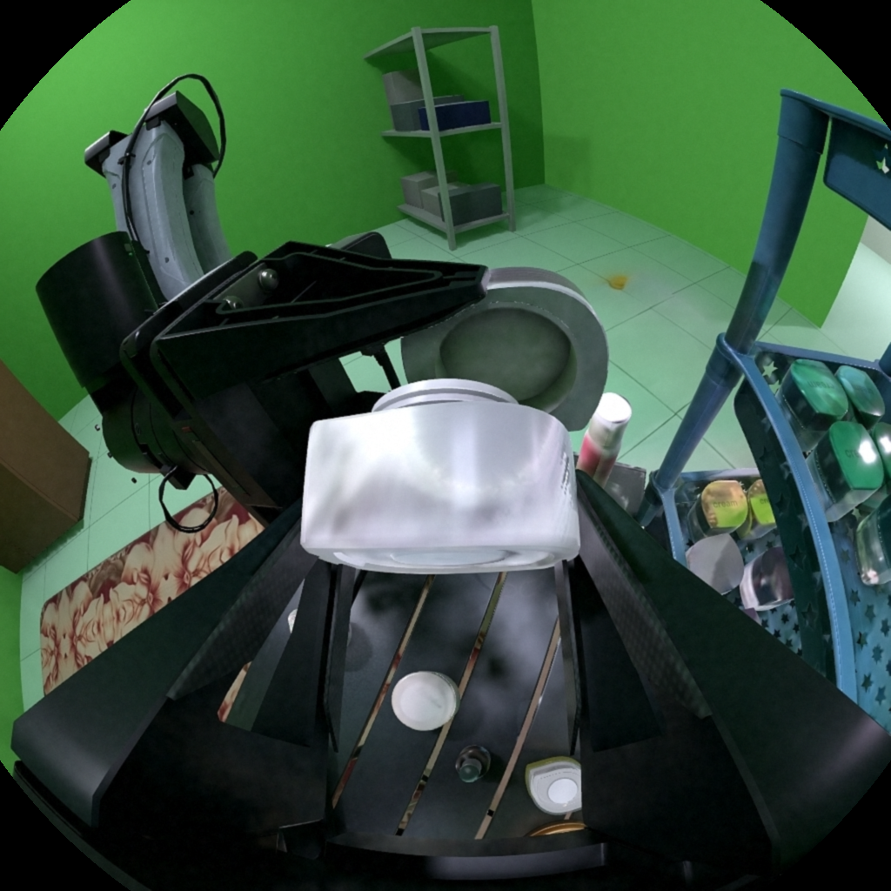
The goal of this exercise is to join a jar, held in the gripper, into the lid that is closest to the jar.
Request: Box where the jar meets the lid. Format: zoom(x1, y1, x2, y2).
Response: zoom(280, 150, 730, 600)
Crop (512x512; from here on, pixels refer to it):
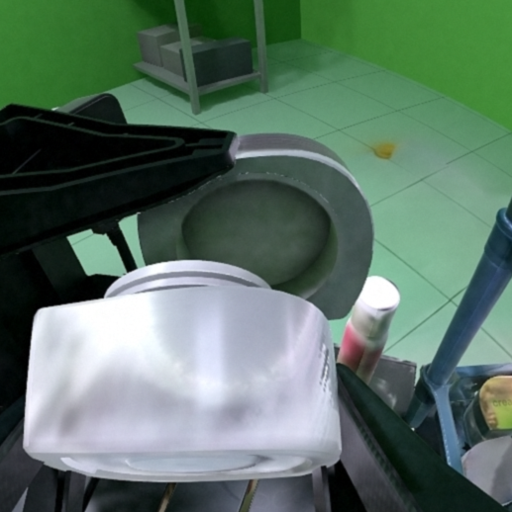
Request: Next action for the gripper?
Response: Swing the jar's back end 5° left and 20° towards the camera, pivoting on its leading end. Move the jar 14.2 mm right and 2.8 mm towards the camera. Then push it straight in.
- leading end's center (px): (189, 309)
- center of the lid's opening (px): (257, 253)
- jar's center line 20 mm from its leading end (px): (190, 402)
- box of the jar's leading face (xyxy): [103, 260, 276, 343]
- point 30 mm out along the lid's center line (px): (261, 348)
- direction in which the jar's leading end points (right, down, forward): [0.00, -0.91, 0.41]
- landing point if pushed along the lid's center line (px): (196, 259)
